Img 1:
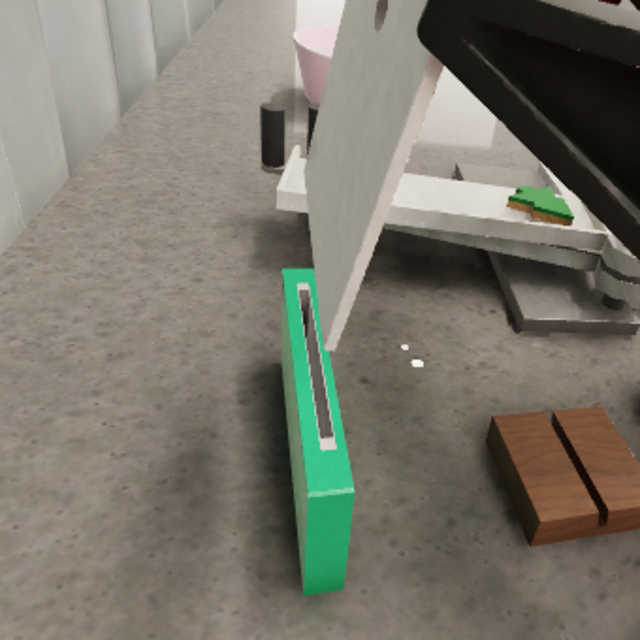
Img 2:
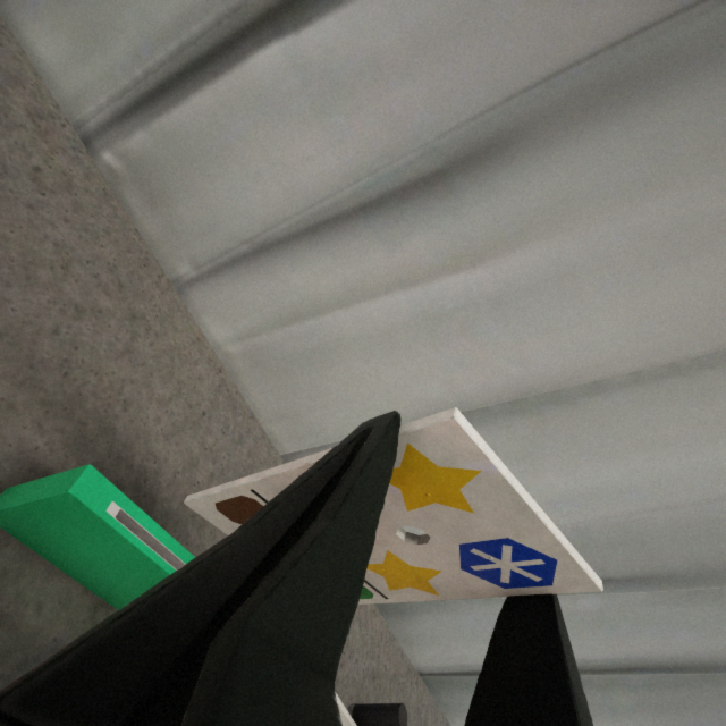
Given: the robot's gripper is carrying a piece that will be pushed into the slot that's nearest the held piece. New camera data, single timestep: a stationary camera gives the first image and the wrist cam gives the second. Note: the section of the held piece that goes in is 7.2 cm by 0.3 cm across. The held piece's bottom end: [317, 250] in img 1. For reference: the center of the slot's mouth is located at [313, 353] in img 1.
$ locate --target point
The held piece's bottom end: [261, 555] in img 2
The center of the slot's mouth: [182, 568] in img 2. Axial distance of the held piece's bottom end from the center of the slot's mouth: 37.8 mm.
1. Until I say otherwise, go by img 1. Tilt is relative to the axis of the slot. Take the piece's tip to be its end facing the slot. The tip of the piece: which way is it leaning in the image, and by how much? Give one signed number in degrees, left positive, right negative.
10°
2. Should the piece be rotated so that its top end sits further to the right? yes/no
no
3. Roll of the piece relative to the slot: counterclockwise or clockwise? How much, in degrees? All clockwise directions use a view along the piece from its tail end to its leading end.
0°
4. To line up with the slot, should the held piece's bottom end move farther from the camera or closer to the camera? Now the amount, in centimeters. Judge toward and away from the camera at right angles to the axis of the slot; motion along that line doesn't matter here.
0.00 cm
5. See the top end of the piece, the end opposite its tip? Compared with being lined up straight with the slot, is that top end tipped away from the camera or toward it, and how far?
Toward the camera, 12 degrees.
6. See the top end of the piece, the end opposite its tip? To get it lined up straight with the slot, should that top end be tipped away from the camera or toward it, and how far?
Away from the camera, 12 degrees.
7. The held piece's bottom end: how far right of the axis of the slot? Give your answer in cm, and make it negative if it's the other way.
-0.03
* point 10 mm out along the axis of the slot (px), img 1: [314, 328]
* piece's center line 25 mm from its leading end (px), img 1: [338, 179]
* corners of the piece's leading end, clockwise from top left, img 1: [303, 172], [312, 173], [335, 350], [323, 350]
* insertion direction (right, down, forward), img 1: [-0.17, 0.78, 0.60]
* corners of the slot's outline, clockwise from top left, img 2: [120, 508], [237, 609], [234, 618], [114, 517]
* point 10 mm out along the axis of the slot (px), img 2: [202, 565]
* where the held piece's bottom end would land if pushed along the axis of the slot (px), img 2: [183, 567]
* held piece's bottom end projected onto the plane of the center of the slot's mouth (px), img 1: [312, 353]
